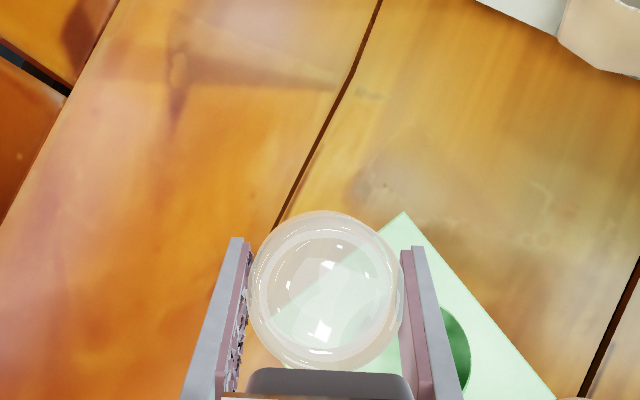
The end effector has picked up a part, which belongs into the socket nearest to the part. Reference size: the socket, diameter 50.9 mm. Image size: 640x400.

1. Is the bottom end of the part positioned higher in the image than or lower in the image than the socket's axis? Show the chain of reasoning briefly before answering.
Leading end at (322, 281), socket at (403, 359)
Gap along the axis ≈ 36.0 mm
Pushed straight in, it lands at (339, 288)
Its miss has a component of 71.5 px up in the image
Scale that way ≈ 2.61 px/mm
Offset = 71.5 / 2.61 = 27.4 mm
=> Higher
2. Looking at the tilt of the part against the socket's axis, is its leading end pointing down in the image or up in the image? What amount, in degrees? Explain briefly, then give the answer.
Leading end at (322, 281)
50 mm back along its center line: (325, 290)
If it were straight, that would be at (289, 267)
The difference has a component of 23.8 px down in the image
At about 3.57 px/mm, that's 23.8 / 3.57 = 6.7 mm
Its back end leans asin(6.7 / 50) = 8° that way, so its leading end points up in the image
=> 8° up
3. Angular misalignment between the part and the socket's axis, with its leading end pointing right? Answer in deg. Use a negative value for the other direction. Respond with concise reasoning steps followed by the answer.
Leading end at (322, 281)
50 mm back along its center line: (325, 290)
If it were straight, that would be at (289, 267)
The difference has a component of 34.4 px right
At about 3.49 px/mm, that's 34.4 / 3.49 = 9.9 mm
Its back end leans asin(9.9 / 50) = 11° that way, so its leading end points left
=> -11
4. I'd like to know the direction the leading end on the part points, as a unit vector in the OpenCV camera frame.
[-0.01, 0.06, 1.00]
